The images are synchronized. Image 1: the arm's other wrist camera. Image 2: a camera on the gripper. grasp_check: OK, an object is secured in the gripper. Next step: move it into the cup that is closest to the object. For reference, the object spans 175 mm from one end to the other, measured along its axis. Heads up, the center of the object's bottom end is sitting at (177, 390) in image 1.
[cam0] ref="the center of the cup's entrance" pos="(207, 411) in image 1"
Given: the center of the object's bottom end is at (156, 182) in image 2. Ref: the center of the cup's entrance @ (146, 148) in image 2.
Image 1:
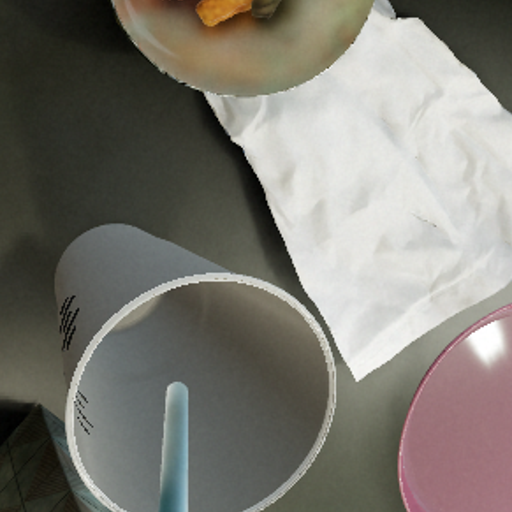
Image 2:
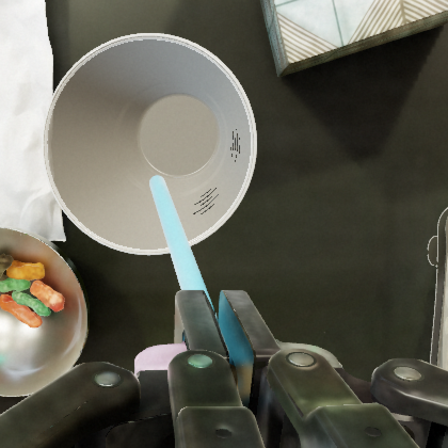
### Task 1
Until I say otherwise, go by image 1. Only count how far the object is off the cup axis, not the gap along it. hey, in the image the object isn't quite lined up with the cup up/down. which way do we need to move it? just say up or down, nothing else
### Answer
down
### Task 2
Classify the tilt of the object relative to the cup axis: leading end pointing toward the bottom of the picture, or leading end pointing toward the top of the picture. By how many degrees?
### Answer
Down, 4°
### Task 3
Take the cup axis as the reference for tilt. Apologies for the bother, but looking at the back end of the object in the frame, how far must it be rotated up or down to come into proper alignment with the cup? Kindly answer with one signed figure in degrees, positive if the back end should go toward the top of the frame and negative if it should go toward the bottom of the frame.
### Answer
-4°
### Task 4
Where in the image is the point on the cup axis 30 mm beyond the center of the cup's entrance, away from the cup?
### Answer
(234, 449)
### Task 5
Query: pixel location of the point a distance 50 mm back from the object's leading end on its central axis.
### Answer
(175, 449)
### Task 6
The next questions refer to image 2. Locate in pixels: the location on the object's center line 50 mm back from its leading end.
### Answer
(169, 218)
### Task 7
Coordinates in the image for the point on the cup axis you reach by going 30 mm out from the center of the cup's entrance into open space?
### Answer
(136, 152)
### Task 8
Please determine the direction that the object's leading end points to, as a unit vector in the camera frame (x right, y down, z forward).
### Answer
[-0.06, -0.45, 0.89]
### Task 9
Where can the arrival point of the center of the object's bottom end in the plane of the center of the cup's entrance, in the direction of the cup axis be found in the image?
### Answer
(157, 181)
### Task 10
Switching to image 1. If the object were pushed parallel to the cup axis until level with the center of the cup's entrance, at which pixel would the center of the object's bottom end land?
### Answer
(174, 387)
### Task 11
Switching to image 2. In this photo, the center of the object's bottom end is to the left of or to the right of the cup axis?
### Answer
Right
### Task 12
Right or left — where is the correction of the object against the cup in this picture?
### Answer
Left
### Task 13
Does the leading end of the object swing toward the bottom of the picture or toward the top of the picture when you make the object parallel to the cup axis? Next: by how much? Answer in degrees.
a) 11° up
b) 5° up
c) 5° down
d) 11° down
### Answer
d
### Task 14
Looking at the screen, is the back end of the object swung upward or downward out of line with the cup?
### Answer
downward
